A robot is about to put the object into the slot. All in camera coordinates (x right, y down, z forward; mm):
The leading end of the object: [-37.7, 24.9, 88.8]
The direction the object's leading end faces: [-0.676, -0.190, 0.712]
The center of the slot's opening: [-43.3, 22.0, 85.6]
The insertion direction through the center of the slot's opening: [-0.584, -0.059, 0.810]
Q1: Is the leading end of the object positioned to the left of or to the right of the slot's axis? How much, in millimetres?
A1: Right, 6.3 mm

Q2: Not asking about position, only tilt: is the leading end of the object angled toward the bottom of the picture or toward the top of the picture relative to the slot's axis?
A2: Up

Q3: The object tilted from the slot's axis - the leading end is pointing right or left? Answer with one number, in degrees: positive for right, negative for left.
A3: -7.3

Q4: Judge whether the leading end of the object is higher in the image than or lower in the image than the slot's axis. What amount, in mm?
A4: Lower, 3.1 mm
